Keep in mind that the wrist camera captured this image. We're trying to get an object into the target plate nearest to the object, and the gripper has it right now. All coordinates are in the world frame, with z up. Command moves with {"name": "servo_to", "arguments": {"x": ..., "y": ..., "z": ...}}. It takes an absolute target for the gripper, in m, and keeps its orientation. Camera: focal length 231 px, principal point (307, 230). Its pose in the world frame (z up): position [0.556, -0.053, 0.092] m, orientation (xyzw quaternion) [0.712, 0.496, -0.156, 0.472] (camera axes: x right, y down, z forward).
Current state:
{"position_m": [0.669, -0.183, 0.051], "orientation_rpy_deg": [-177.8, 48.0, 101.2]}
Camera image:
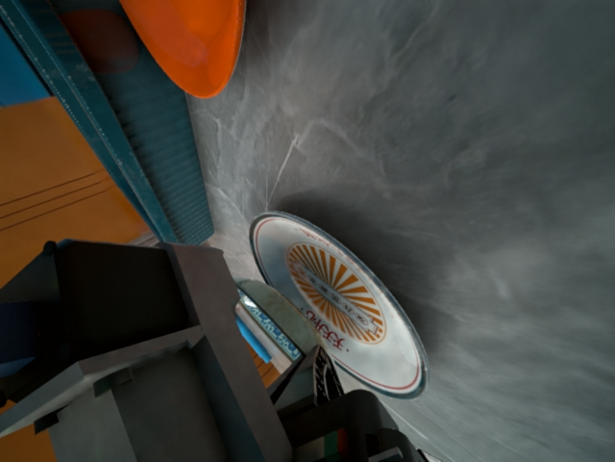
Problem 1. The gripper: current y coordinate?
-0.183
